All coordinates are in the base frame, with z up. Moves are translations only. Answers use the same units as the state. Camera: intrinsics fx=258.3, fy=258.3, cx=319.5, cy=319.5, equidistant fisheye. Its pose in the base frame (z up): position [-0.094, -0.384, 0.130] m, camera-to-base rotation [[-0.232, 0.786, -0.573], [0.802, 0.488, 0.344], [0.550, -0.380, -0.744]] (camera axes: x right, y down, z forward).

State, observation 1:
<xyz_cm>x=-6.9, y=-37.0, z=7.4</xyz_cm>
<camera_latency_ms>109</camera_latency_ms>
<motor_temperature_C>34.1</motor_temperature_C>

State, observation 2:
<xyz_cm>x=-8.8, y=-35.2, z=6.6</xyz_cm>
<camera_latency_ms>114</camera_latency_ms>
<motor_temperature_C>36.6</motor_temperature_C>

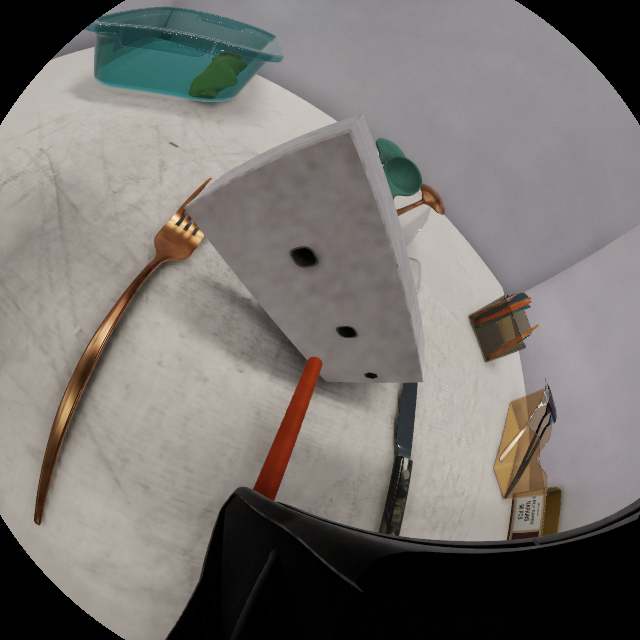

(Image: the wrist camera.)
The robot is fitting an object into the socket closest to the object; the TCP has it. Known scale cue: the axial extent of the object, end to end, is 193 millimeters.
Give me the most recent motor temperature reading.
36.6 C

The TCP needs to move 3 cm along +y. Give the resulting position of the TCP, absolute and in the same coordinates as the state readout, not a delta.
x=-8.8, y=-32.2, z=6.6

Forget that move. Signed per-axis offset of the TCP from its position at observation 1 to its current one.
x=-1.9, y=1.8, z=-0.8

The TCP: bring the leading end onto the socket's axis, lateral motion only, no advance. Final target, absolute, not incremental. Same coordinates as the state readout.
x=-8.8, y=-34.0, z=6.2
